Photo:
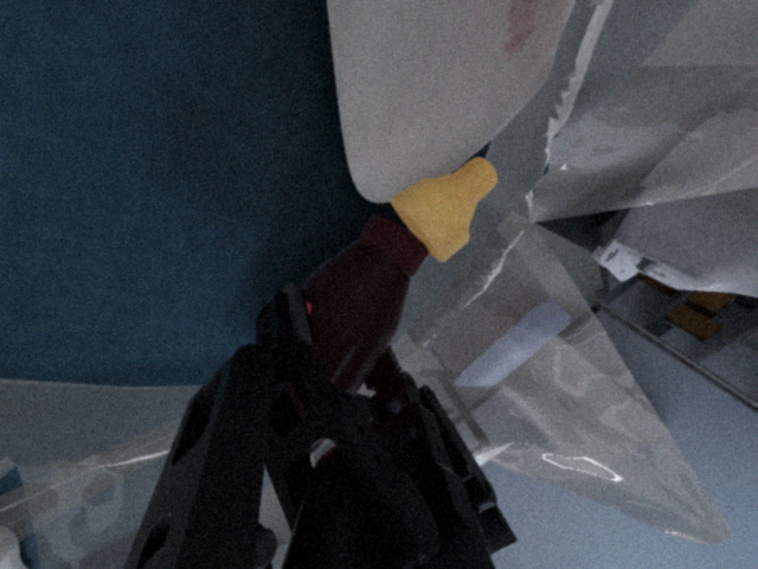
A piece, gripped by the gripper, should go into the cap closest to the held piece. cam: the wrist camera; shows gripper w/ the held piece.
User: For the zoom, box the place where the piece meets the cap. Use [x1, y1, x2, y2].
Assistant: [170, 120, 500, 450]
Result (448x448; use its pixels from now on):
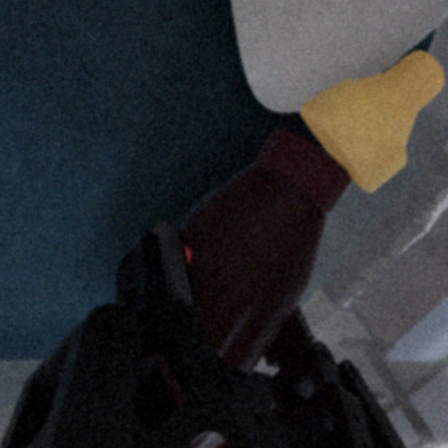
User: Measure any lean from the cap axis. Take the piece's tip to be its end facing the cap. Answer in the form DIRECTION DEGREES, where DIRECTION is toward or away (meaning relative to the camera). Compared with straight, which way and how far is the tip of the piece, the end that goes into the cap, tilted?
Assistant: away 8.7
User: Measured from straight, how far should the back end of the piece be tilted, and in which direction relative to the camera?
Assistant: 8.7°, away from the camera
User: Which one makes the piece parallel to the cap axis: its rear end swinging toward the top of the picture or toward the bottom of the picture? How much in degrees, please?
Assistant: Up, 15.3 deg
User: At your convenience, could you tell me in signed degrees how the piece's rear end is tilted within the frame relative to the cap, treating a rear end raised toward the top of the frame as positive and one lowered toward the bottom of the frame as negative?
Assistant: -15.3°
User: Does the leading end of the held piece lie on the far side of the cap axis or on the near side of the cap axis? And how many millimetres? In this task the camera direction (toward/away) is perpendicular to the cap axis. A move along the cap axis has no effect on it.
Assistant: Hard to tell from this view: probably between 0.0 mm and 23.0 mm to the far side. A closer look or another angle would help.
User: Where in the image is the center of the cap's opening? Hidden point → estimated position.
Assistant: (333, 151)
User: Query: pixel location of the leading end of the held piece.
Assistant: (312, 155)
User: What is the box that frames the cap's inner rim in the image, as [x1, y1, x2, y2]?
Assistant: [300, 110, 367, 189]
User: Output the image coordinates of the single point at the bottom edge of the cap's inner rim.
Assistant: (365, 189)
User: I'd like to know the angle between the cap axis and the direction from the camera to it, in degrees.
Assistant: 83.7 deg
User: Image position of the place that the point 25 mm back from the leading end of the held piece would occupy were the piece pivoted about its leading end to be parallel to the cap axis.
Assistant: (266, 195)
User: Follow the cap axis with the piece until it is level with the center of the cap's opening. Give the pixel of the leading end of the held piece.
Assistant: (325, 144)
